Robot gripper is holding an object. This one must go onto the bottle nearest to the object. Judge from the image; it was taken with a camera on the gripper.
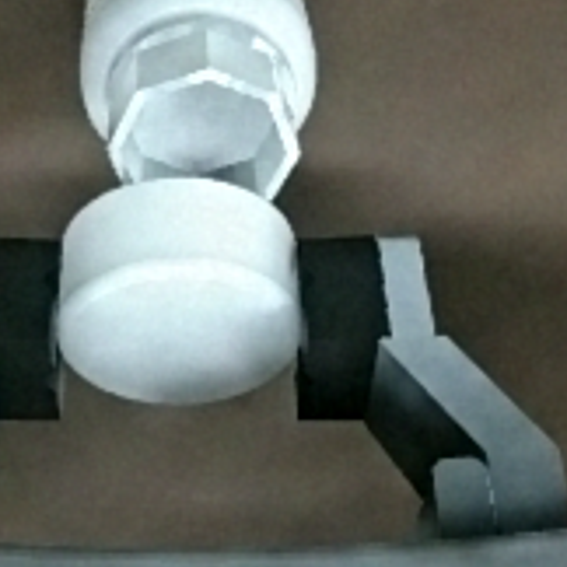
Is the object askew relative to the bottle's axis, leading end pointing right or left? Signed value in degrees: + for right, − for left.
1
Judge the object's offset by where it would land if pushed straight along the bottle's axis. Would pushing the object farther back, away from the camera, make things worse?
Yes
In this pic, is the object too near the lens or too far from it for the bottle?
Too far
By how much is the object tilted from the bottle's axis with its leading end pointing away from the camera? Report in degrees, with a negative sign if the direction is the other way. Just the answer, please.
-13
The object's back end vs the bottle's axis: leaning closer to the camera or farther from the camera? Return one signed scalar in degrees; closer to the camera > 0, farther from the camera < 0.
-13
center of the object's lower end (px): (178, 253)
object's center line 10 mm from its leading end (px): (179, 315)
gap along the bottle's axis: 5.9 mm
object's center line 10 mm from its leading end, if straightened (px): (180, 303)
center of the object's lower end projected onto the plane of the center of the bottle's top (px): (178, 225)
